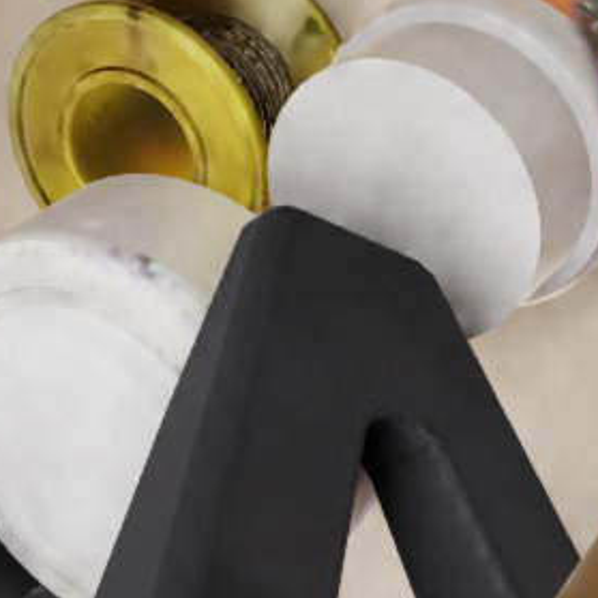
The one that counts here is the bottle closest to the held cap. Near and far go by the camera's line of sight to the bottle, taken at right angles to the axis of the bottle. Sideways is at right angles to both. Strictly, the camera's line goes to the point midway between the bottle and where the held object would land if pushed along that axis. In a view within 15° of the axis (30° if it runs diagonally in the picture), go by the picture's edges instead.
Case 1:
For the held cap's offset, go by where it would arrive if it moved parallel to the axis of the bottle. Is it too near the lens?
No
